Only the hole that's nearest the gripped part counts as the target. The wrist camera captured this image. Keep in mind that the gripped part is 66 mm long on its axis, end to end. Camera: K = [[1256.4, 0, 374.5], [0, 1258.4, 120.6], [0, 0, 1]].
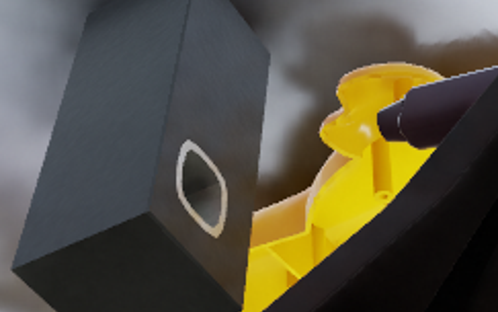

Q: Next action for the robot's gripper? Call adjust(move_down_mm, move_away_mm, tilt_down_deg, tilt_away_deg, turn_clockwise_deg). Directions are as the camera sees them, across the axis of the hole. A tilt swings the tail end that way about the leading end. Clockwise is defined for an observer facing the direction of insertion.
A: adjust(-2.3, 3.7, -8, 11, 0)
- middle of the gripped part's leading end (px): [385, 126]
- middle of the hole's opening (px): [202, 188]
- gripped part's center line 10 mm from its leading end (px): [441, 112]
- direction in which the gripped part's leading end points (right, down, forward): [-0.85, 0.20, 0.49]
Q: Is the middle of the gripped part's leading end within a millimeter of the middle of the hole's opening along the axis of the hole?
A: no
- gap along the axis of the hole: 35 mm
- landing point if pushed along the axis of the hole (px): [198, 205]
